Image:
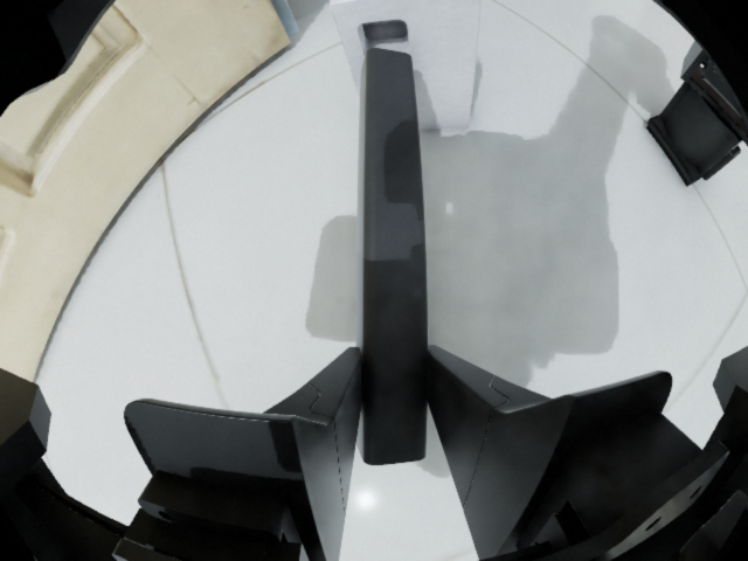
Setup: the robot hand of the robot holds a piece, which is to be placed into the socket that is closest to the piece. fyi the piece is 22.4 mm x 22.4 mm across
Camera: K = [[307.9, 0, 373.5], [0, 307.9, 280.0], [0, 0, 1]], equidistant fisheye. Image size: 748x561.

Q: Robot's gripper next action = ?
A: Swing the piece's rear end 4.1 deg toward the camera, pivoting on its leading end. Twist it 21.3 deg counterclockwise, as seen from its rear end. Move the piece 6.4 mm toward the camera. Then push it straight in.
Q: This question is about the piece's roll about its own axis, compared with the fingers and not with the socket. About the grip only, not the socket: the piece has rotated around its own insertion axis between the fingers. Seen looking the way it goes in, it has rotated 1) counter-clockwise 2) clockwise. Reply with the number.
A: 2
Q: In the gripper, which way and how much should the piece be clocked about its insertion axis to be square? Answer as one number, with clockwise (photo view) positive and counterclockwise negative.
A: -9.7°
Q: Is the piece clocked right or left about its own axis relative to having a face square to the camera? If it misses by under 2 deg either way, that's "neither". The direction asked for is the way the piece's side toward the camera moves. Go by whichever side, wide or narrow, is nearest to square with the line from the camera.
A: right
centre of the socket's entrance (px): (384, 40)
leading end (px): (385, 65)
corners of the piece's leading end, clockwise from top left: (367, 45), (413, 53), (401, 83), (359, 77)
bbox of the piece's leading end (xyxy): [359, 45, 413, 83]
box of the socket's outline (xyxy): [355, 18, 410, 60]
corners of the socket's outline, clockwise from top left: (355, 24), (406, 18), (410, 55), (365, 60)
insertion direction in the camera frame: [0.02, -0.98, 0.22]
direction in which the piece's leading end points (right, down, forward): [0.00, -0.99, 0.15]
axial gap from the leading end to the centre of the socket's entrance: 15.3 mm
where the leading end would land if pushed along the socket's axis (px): (385, 49)
